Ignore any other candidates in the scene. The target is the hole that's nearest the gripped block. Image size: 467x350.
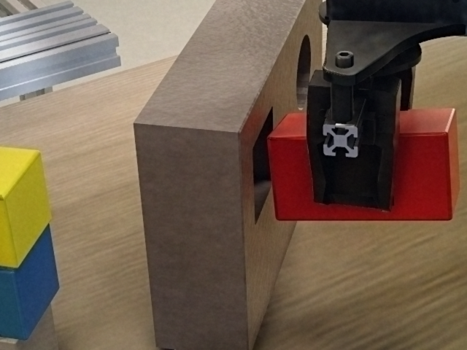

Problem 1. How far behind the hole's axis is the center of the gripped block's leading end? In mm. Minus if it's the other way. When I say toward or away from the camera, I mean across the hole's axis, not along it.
-0.5

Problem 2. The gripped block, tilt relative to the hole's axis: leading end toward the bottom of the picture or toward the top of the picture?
down

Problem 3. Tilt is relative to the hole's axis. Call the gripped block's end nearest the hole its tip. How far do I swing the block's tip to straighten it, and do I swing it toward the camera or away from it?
5°, toward the camera

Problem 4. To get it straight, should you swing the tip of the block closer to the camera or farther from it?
closer

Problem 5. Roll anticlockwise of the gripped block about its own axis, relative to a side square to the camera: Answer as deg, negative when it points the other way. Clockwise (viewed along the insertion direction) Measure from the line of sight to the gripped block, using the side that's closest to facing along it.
18

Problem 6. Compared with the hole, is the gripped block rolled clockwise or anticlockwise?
clockwise

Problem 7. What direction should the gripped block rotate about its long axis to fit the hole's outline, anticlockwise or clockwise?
anticlockwise

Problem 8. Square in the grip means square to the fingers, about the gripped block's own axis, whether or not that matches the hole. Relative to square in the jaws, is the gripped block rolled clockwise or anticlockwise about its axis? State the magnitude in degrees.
clockwise, 12 degrees

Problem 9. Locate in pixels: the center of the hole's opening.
(263, 165)

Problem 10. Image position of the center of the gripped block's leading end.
(280, 165)

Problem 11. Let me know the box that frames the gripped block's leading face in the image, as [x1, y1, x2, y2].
[264, 112, 294, 221]

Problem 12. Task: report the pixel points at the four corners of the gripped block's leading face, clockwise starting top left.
(286, 112), (294, 191), (273, 221), (264, 137)

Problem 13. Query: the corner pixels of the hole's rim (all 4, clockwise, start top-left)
(272, 104), (274, 179), (255, 226), (252, 148)

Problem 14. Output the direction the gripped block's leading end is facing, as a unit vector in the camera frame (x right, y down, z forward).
[-0.95, 0.01, 0.30]

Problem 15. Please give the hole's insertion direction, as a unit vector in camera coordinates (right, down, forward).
[-0.97, -0.10, 0.23]

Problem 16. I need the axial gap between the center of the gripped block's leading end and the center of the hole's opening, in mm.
6.0 mm

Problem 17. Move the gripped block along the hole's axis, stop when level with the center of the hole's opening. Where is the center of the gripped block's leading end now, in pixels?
(263, 164)

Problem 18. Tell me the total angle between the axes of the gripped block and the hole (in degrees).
8 degrees
